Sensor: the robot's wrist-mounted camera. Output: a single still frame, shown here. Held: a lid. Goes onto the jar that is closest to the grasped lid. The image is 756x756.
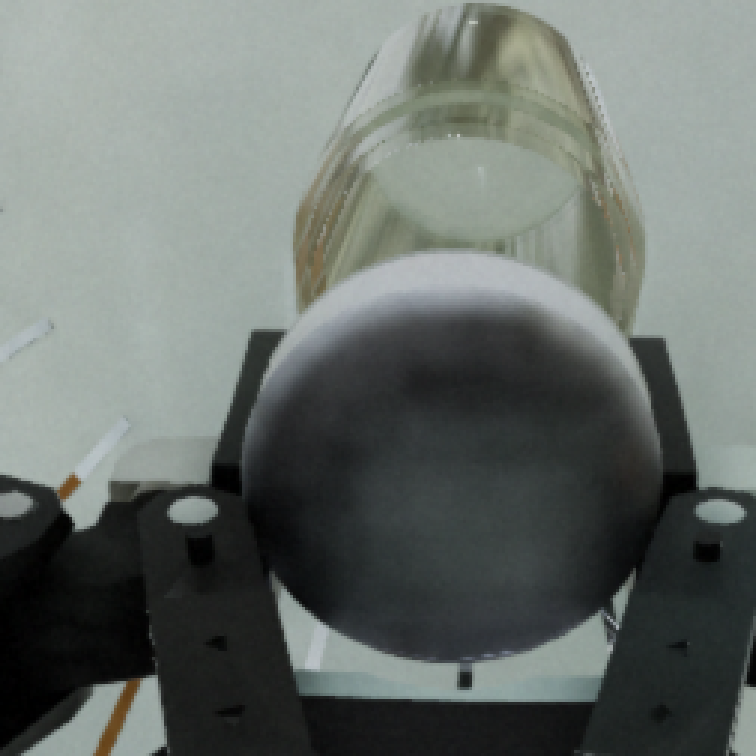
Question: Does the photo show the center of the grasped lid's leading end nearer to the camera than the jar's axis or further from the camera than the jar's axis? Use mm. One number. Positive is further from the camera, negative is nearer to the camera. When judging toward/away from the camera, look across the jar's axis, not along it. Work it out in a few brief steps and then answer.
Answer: Leading end at (453, 437), jar at (466, 292)
Gap along the axis ≈ 3.5 mm
Pushed straight on, it lands at (454, 425)
Its miss has a component of 133.2 px further from the camera
Scale that way ≈ 8.22 px/mm
Offset = 133.2 / 8.22 = 16.2 mm
Final answer: 16.2

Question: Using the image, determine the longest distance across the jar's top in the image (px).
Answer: 346 px

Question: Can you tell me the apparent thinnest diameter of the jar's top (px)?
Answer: 325 px

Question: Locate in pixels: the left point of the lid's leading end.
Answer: (256, 422)

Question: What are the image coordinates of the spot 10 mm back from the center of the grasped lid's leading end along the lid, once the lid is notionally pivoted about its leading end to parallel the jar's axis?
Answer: (451, 476)
